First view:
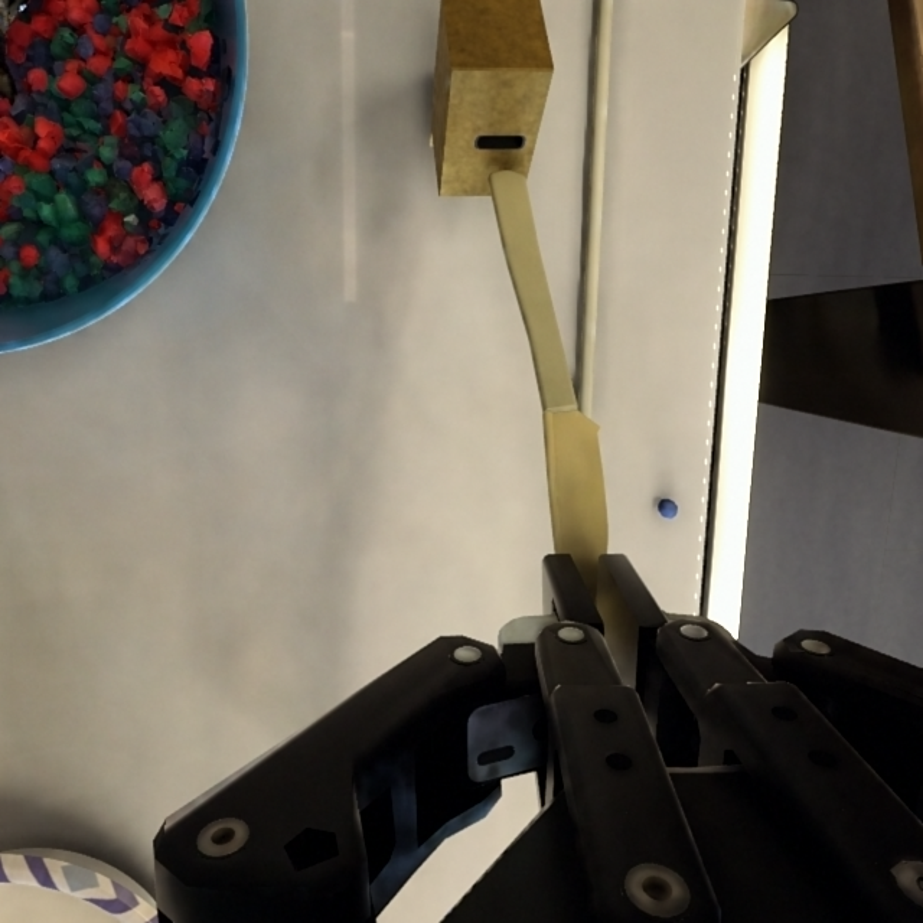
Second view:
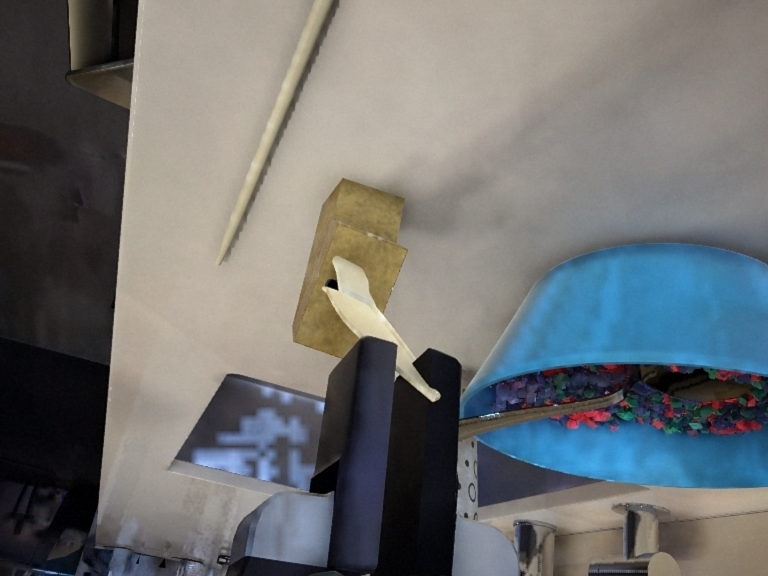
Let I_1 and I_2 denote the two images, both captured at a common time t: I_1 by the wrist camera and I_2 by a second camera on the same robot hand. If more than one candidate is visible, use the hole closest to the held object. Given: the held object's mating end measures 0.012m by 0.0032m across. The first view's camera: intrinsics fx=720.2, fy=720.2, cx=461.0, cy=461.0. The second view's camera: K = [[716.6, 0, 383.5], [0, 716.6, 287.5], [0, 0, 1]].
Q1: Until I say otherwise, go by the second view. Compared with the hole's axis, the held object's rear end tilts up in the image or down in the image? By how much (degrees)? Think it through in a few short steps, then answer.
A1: Leading end at (347, 265)
50 mm back along its center line: (359, 287)
If it were straight, that would be at (361, 284)
The difference has a component of 2.9 px down in the image
At about 3.35 px/mm, that's 2.9 / 3.35 = 0.9 mm
Its rear end leans asin(0.9 / 50) = 1° that way, so its leading end points up in the image
Answer: 1 degree down
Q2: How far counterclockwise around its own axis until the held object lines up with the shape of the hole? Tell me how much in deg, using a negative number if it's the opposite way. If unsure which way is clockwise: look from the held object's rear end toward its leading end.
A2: 6
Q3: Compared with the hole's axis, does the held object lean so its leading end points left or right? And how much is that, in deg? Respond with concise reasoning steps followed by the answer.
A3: Leading end at (347, 265)
50 mm back along its center line: (359, 287)
If it were straight, that would be at (361, 284)
The difference has a component of 2.0 px left
At about 3.37 px/mm, that's 2.0 / 3.37 = 0.6 mm
Its rear end leans asin(0.6 / 50) = 1° that way, so its leading end points right
Answer: 1 degree right
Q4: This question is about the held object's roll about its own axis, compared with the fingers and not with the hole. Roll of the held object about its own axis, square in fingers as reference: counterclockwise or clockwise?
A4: clockwise
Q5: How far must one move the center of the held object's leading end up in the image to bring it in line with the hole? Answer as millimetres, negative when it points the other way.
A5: -9.9
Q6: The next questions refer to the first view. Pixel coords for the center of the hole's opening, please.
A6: (500, 142)
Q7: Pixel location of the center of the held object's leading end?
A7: (505, 171)
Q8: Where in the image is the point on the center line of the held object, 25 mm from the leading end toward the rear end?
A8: (516, 236)
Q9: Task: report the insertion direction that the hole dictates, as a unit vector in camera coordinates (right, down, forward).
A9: [-0.10, -0.92, 0.37]
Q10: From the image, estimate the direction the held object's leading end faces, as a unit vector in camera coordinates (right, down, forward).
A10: [-0.11, -0.92, 0.39]
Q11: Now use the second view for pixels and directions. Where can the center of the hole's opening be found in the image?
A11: (344, 291)
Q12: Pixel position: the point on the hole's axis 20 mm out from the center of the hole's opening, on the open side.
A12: (349, 300)
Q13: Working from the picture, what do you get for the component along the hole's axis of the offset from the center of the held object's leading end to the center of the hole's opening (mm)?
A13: 2.1
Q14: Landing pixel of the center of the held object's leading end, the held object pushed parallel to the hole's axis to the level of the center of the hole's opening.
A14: (346, 264)
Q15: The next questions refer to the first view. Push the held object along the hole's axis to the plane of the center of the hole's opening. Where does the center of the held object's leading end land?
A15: (504, 166)
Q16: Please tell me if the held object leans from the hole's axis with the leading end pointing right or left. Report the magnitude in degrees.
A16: 1 degree left
